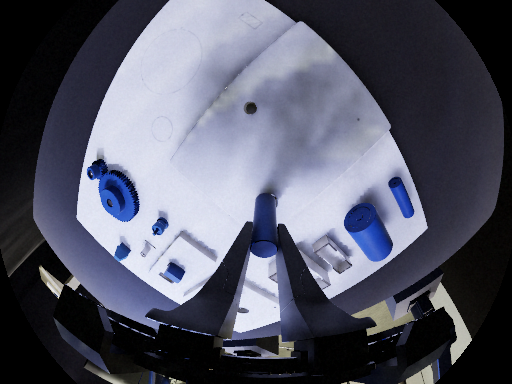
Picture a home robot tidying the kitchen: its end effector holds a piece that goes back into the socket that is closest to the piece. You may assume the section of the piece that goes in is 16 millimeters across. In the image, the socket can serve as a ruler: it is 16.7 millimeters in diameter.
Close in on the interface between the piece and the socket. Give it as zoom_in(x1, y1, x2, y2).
zoom_in(210, 170, 310, 270)
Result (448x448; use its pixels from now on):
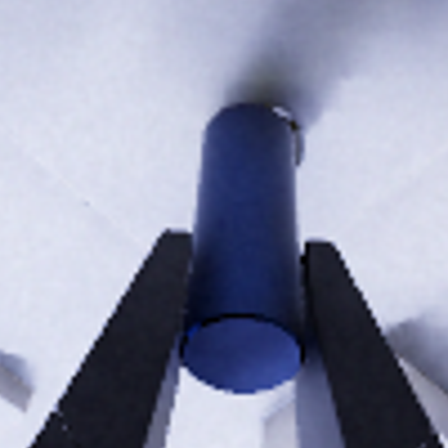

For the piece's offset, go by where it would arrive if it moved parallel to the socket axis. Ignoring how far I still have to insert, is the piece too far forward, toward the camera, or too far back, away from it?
It's too far forward.

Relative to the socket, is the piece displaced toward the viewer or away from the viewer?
Toward the viewer

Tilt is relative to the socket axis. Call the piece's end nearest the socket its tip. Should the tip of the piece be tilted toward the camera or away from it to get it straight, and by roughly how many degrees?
Away from the camera, 6°

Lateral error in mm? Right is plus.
-1.6 mm

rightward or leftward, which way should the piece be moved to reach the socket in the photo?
rightward

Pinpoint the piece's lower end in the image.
x=248, y=140

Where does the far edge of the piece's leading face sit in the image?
x=247, y=177

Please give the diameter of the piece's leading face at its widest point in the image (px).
91 px

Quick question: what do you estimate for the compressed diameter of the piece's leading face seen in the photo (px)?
75 px

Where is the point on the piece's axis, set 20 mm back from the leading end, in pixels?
x=245, y=212

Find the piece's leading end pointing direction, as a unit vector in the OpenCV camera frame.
[0.06, -0.52, 0.85]

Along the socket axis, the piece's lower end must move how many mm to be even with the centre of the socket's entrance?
1.6 mm

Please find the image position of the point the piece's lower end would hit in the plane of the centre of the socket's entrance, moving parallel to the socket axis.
x=248, y=136
